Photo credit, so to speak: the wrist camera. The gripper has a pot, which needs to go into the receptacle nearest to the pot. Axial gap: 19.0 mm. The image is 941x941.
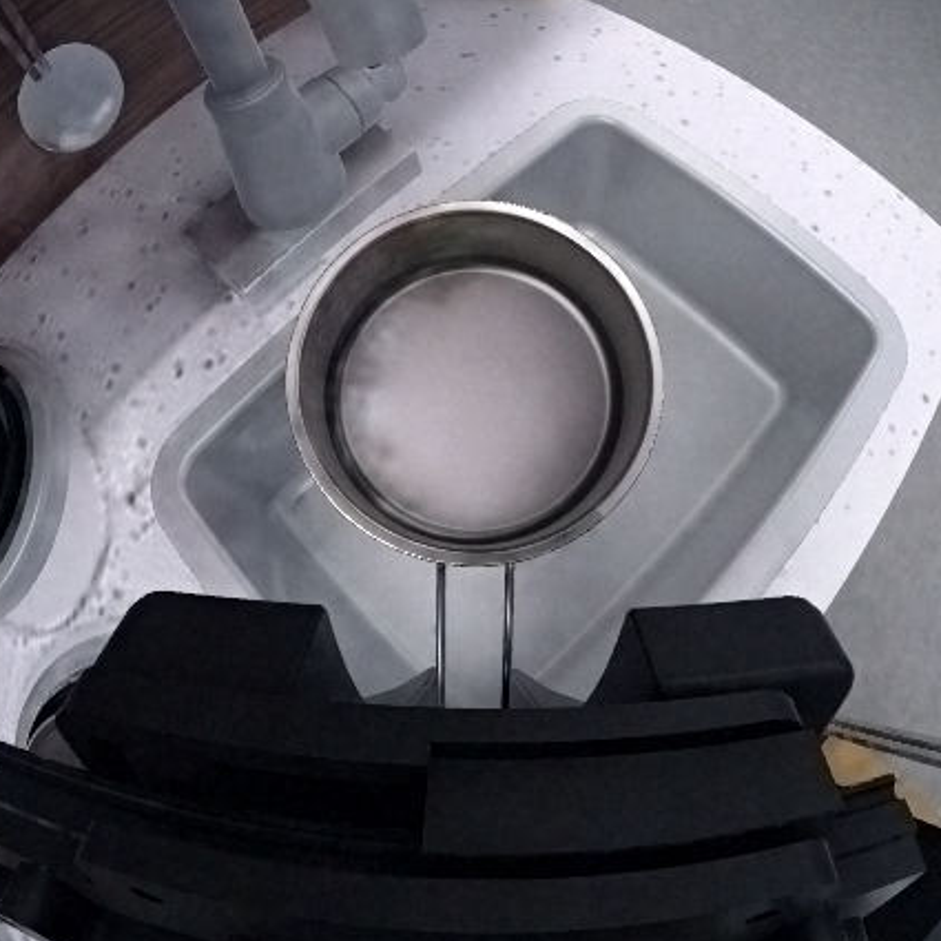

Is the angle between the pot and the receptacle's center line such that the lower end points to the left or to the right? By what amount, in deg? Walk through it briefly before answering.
Lower end at [474, 395]
20 mm back along its center line: [474, 377]
If it were straight, that would be at [470, 368]
The difference has a component of 5.2 px to the right
At about 3.76 px/mm, that's 5.2 / 3.76 = 1.4 mm
Its top leans asin(1.4 / 20) = 4° that way, so its lower end points to the left
Answer: left, 4°

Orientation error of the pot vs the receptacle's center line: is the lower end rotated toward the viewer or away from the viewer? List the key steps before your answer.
Lower end at [474, 395]
20 mm back along its center line: [474, 377]
If it were straight, that would be at [470, 368]
The difference has a component of 8.8 px toward the viewer
At about 3.47 px/mm, that's 8.8 / 3.47 = 2.5 mm
Its top leans asin(2.5 / 20) = 7° that way, so its lower end points away from the viewer
Answer: away

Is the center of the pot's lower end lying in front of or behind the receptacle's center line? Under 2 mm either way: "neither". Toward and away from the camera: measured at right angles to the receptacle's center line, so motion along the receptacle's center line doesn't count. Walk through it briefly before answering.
Lower end at [474, 395], receptacle at [560, 398]
Gap along the axis ≈ 19.0 mm
Pushed straight in, it lands at [477, 416]
Its miss has a component of 22.6 px toward the viewer
Scale that way ≈ 2.87 px/mm
Offset = 22.6 / 2.87 = 7.9 mm
Answer: in front

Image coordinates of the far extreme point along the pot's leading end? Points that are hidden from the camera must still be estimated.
[484, 264]

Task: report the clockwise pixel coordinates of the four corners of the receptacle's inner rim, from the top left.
[166, 476], [594, 108], [889, 331], [469, 829]

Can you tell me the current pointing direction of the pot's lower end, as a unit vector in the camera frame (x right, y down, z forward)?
[0.07, 0.19, 0.98]

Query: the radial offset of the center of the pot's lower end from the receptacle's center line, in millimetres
28.0 mm
